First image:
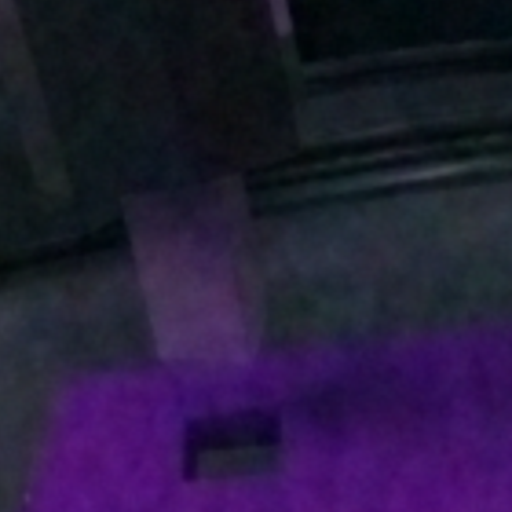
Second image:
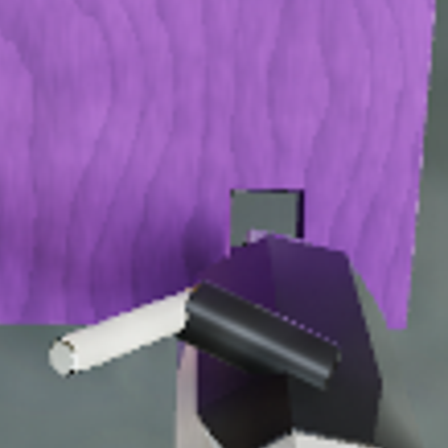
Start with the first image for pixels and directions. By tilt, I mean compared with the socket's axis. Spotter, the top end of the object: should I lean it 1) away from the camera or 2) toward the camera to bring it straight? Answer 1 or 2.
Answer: 2

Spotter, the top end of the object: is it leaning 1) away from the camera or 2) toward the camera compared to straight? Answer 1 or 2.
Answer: 1

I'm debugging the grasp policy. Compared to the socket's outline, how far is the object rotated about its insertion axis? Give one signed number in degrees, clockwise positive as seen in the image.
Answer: 12°

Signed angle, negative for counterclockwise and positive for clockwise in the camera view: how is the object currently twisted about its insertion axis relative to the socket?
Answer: 12°

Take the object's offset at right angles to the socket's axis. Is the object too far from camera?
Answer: Yes

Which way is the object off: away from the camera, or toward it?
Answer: away

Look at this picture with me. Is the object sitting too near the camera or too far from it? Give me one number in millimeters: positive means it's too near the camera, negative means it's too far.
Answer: -2 mm
